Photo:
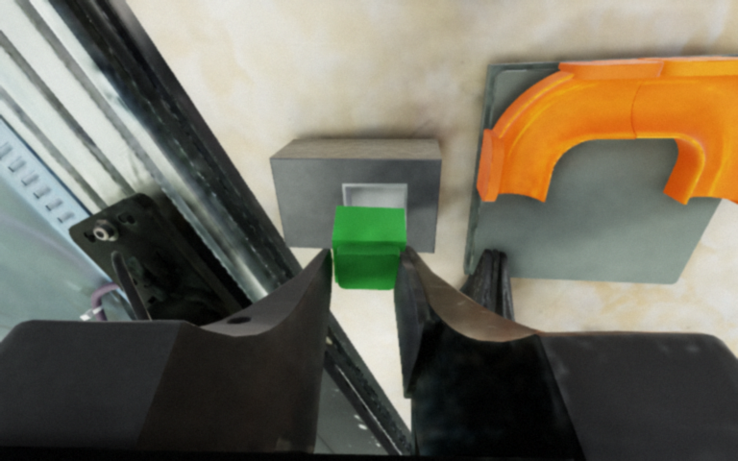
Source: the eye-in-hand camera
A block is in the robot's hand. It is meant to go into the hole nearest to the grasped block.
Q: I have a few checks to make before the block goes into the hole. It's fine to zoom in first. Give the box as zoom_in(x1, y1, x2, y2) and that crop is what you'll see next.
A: zoom_in(270, 130, 440, 300)
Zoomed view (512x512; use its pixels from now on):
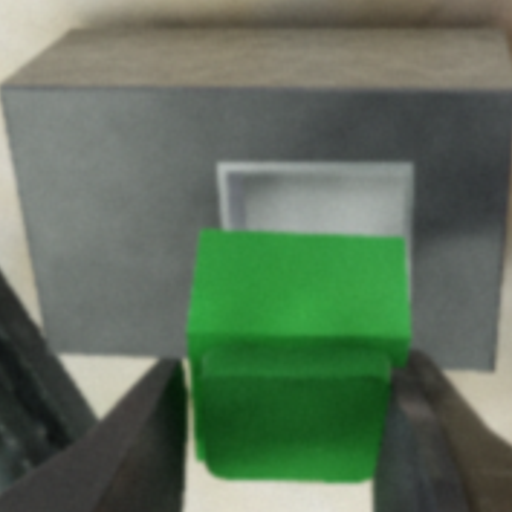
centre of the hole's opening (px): [316, 256]
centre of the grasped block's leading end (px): [298, 302]
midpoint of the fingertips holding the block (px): [294, 342]
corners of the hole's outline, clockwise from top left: [225, 168], [404, 171], [400, 338], [237, 332]
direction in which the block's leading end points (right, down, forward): [0.01, -0.75, 0.66]
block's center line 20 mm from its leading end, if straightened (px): [279, 373]
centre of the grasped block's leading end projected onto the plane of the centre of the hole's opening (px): [315, 236]

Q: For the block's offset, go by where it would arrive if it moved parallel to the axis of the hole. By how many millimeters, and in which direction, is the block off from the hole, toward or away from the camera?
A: 3.8 mm toward the camera

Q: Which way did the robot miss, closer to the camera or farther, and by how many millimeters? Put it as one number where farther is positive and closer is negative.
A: -3.8 mm

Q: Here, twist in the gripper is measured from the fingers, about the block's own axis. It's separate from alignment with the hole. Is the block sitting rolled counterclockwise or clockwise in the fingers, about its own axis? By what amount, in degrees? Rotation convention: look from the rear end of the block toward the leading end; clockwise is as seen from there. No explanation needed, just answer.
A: clockwise, 3°

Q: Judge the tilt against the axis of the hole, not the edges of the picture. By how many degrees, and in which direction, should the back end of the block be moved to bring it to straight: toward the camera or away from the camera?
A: 17°, toward the camera

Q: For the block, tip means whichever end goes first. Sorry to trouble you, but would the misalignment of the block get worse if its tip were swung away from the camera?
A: No

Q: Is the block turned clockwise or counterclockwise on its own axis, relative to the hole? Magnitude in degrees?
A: clockwise, 6°

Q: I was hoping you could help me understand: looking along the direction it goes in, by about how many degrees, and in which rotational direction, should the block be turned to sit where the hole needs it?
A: 6° counterclockwise

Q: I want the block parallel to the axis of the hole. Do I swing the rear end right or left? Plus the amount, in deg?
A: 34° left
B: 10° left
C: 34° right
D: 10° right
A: B

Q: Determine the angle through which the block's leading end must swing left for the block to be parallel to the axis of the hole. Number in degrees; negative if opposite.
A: -10

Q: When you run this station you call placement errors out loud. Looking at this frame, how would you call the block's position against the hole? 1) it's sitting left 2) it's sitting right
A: 1

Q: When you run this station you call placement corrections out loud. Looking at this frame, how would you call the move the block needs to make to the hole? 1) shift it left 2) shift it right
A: 2
